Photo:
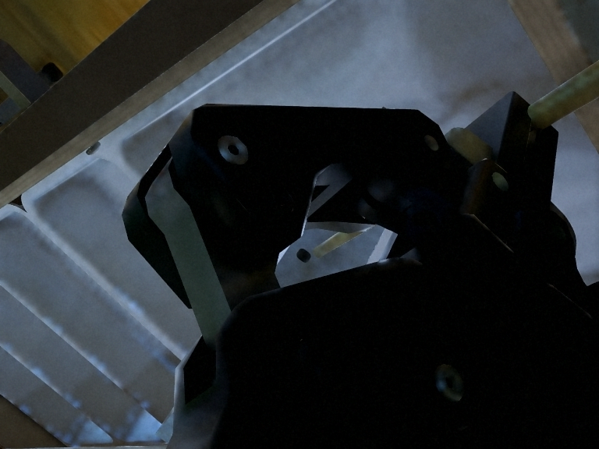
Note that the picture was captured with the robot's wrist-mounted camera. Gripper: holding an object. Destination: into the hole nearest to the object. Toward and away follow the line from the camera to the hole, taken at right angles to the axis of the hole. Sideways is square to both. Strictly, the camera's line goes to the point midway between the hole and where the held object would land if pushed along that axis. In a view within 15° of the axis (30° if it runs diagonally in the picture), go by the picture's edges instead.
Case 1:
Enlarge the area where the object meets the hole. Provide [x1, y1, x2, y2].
[260, 200, 360, 300]
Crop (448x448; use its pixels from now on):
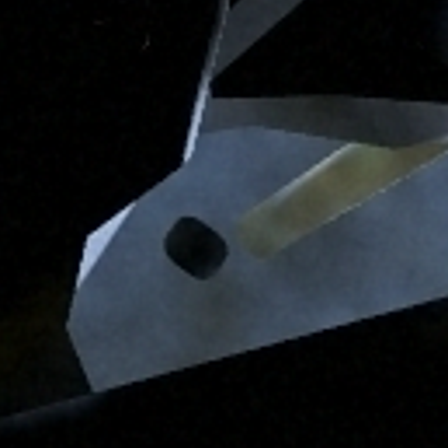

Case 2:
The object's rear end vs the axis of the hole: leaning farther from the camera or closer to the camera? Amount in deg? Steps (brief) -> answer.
Leading end at (257, 234)
10 mm back along its center line: (313, 199)
If it were straight, that would be at (305, 178)
The difference has a component of 8.9 px closer to the camera
At about 8.97 px/mm, that's 8.9 / 8.97 = 1.0 mm
Its rear end leans asin(1.0 / 10) = 6° that way, so its leading end points farther from the camera
Final answer: closer, 6°

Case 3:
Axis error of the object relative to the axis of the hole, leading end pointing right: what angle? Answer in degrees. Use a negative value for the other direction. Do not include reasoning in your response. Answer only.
-10

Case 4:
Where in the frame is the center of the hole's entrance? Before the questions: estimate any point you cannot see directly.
(195, 247)

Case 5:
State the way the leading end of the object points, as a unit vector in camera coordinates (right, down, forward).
[-0.46, 0.33, 0.83]

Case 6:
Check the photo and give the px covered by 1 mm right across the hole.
11.2

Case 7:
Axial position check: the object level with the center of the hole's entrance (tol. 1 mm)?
no

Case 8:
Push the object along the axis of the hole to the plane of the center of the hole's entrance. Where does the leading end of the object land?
(236, 258)

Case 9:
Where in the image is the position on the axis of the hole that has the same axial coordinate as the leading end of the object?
(216, 223)
